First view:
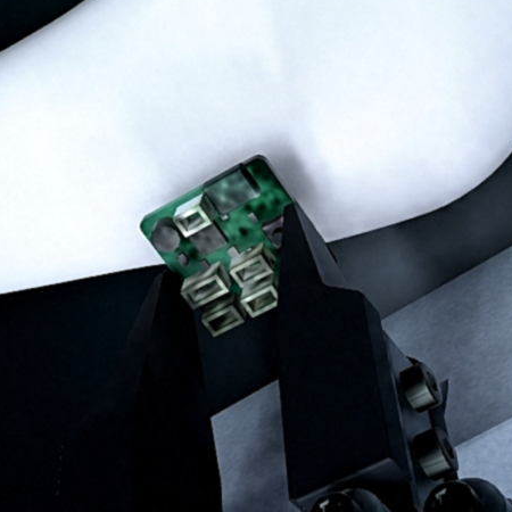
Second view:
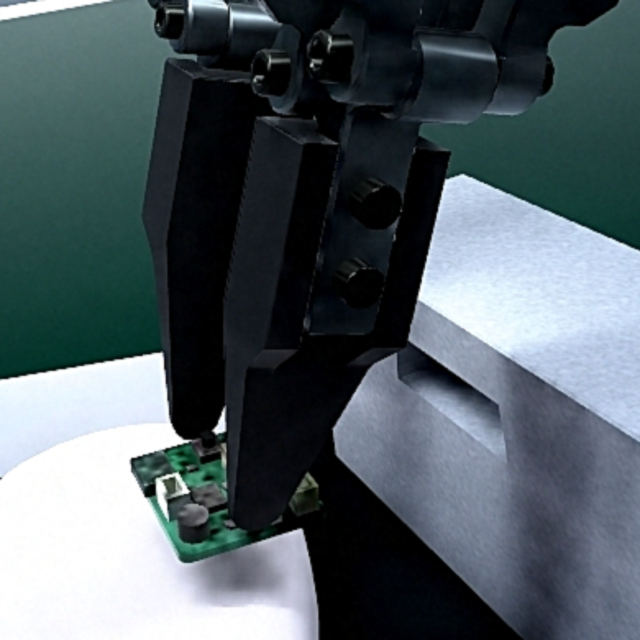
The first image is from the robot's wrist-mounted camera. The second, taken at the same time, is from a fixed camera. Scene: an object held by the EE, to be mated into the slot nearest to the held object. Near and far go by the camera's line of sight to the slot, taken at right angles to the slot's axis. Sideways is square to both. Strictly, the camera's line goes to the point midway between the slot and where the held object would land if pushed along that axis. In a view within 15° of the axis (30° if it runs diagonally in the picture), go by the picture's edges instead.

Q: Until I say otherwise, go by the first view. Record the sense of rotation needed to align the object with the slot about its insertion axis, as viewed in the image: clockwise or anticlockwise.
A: anticlockwise
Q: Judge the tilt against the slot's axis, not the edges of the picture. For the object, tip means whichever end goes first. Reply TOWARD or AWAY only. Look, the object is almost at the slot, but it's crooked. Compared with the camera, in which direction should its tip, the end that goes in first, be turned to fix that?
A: TOWARD
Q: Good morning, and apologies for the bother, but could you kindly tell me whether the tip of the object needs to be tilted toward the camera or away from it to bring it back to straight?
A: Toward
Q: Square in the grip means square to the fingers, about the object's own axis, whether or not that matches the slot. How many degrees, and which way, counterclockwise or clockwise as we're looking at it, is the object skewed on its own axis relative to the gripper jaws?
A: 2 degrees clockwise
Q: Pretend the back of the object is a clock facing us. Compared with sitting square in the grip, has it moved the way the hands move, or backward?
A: It has moved the way the hands move, 2°.
